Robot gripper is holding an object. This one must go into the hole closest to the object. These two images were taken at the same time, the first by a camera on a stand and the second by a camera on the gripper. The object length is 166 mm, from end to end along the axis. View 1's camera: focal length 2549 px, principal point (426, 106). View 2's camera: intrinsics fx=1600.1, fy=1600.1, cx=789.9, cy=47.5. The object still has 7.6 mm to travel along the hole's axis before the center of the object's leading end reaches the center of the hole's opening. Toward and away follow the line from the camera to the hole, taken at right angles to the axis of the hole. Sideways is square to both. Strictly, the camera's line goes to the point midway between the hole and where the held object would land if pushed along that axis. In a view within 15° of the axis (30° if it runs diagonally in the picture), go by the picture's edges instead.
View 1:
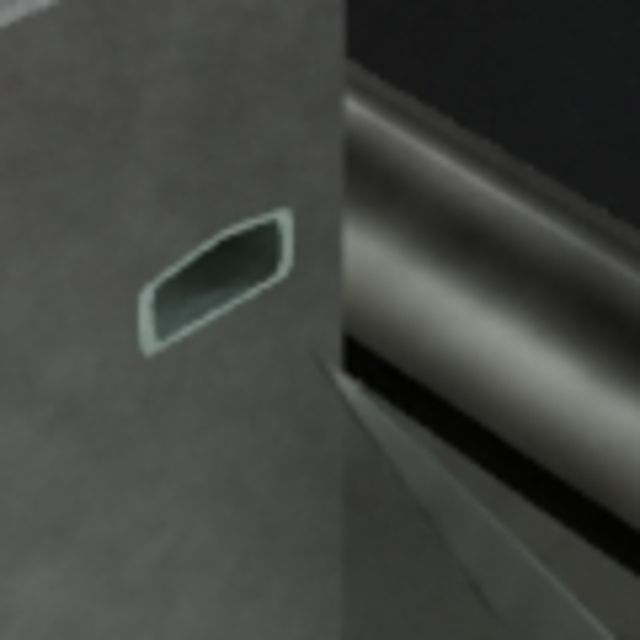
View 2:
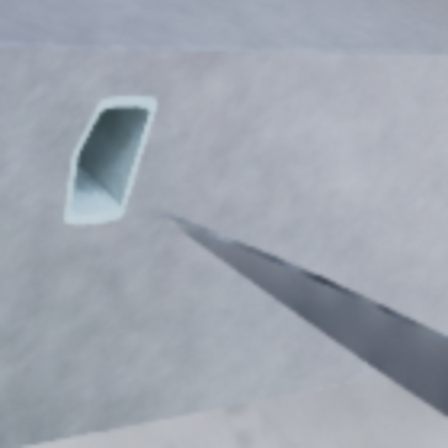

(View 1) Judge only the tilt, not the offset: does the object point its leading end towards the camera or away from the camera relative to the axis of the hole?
Towards
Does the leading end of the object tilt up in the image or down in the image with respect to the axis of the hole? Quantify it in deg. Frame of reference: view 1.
Up, 11 deg
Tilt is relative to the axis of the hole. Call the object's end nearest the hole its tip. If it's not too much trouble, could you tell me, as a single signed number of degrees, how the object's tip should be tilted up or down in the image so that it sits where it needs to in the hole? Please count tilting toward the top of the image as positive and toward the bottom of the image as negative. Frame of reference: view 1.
-11°
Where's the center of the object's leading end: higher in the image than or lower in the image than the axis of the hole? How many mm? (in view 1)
0 mm
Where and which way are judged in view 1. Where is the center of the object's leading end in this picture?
(310, 351)
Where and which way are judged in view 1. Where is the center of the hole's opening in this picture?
(217, 275)
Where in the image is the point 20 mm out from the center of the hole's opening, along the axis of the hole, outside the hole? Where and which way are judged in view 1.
(481, 470)
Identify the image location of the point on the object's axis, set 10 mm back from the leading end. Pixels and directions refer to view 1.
(435, 493)
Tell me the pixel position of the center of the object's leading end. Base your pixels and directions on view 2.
(162, 213)
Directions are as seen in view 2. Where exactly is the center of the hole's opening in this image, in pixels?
(106, 160)
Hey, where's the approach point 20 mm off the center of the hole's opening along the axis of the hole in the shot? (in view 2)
(256, 302)
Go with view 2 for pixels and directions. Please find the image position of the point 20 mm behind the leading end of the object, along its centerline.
(392, 341)
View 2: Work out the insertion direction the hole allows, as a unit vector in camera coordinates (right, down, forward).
[-0.73, -0.44, 0.52]
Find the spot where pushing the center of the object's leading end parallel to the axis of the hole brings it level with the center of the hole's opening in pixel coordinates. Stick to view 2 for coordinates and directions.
(109, 162)
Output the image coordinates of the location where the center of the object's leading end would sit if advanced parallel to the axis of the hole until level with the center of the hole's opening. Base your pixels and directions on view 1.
(215, 280)
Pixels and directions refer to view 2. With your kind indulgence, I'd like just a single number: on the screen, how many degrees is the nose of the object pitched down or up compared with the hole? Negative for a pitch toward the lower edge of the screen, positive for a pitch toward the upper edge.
-12°
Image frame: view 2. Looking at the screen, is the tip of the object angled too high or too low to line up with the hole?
Too low
